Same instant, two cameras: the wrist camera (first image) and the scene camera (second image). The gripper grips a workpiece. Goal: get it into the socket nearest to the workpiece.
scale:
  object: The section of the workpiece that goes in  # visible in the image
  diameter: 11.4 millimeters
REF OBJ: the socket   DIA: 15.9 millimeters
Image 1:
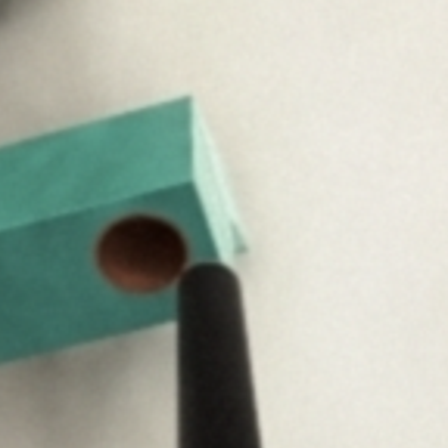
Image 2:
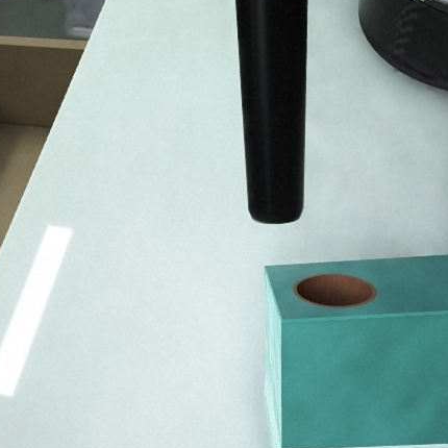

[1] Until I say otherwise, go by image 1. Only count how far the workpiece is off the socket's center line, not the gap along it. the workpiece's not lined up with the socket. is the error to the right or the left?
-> to the right
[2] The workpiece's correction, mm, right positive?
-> -11.6 mm
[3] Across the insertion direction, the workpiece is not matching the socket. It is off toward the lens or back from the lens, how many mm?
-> Toward the lens, 5.7 mm.
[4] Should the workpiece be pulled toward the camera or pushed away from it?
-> pushed
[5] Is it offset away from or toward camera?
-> Toward
